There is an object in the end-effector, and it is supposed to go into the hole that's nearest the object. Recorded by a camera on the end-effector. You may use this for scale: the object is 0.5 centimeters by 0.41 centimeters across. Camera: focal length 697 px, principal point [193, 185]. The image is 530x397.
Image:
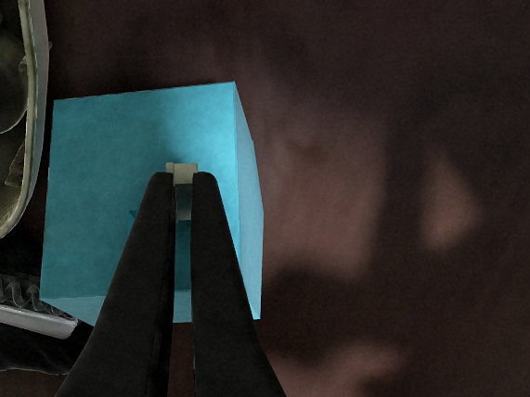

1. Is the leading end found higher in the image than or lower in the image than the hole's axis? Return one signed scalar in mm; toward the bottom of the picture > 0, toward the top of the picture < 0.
1.3

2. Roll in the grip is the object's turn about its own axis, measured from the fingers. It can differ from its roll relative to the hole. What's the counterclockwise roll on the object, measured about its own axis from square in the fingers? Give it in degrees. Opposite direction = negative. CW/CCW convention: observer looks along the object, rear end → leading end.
4

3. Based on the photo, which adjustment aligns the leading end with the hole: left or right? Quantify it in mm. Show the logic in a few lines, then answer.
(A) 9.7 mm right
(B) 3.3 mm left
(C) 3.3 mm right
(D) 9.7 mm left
Leading end at [184, 212], hole at [151, 230]
Gap along the axis ≈ 13.5 mm
Pushed straight in, it lands at [198, 233]
Its miss has a component of 47.6 px right
Scale that way ≈ 4.93 px/mm
Offset = 47.6 / 4.93 = 9.7 mm
Final answer: D

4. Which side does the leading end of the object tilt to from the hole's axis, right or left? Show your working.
Leading end at [184, 212]
10 mm back along its center line: [183, 191]
If it were straight, that would be at [171, 193]
The difference has a component of 11.3 px right
At about 5.91 px/mm, that's 11.3 / 5.91 = 1.9 mm
Its rear end leans asin(1.9 / 10) = 11° that way, so its leading end points left
Final answer: Left
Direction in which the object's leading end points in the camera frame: [0.00, 0.37, 0.93]
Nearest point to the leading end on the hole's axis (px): [132, 208]
